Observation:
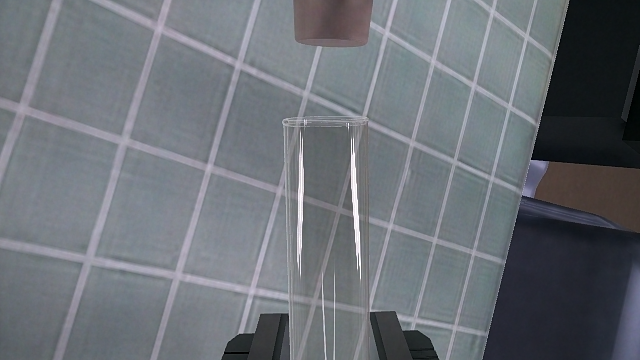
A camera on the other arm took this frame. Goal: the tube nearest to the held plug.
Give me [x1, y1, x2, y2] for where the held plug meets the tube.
[220, 0, 420, 200]
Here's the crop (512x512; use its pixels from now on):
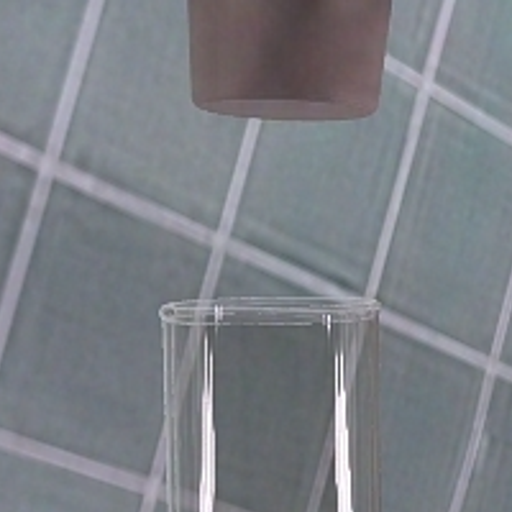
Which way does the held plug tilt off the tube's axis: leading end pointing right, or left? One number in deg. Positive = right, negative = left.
-4
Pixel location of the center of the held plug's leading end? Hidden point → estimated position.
(284, 111)
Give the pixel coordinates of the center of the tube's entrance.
(270, 303)
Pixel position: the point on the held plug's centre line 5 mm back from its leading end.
(287, 49)
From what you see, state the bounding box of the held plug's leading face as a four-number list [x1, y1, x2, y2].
[190, 98, 379, 122]
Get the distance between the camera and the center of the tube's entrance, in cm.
14.1 cm
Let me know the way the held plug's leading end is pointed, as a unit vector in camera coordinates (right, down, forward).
[-0.04, 0.99, 0.10]
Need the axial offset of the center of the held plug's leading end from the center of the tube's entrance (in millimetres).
16.1
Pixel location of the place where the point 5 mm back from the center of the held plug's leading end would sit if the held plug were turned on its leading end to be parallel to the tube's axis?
(283, 48)
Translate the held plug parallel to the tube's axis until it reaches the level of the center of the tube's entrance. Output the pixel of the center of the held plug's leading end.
(287, 306)
